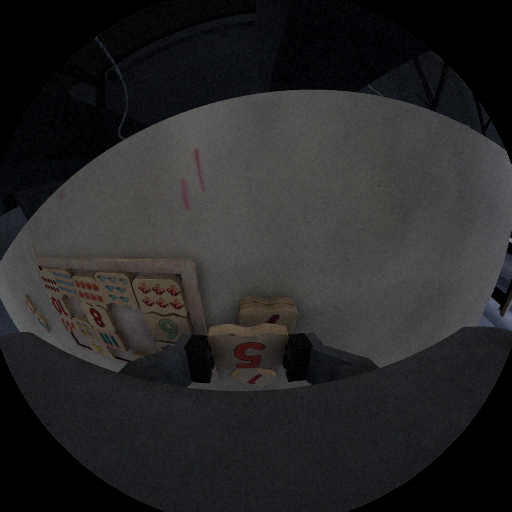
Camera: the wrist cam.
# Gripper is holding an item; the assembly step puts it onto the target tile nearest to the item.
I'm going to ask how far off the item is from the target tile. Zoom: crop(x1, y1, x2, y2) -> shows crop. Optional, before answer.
crop(170, 230, 340, 400)
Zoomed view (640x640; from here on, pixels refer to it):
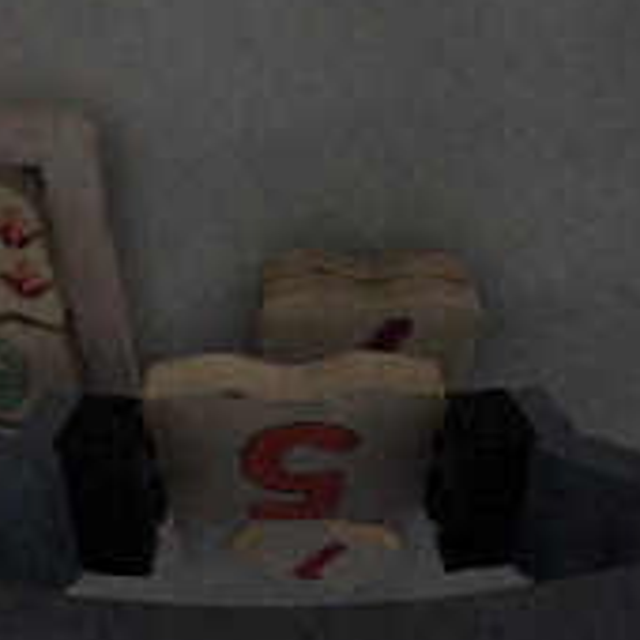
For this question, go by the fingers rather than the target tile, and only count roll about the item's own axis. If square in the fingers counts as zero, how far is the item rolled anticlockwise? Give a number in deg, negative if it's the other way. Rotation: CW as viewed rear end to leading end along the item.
0
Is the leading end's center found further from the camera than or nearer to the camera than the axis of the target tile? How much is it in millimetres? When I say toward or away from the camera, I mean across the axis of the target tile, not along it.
Nearer, 12.5 mm
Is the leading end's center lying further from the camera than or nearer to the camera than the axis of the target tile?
Nearer
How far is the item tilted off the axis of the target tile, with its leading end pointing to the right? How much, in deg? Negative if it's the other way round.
-1
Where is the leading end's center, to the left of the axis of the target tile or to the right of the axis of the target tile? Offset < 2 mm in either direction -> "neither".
Left
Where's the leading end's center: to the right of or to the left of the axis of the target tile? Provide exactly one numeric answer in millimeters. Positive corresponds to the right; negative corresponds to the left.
-11.1
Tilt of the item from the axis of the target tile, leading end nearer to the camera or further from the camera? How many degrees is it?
Further, 1 degree
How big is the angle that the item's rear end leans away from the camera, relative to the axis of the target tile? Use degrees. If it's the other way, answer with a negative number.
-1
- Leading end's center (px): (294, 429)
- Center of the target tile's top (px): (367, 360)
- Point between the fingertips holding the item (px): (294, 440)
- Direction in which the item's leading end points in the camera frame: [-0.05, -0.38, 0.92]
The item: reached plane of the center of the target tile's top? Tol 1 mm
No
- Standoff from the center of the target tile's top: 24.5 mm
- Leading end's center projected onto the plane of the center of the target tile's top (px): (295, 308)
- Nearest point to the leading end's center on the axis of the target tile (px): (379, 478)
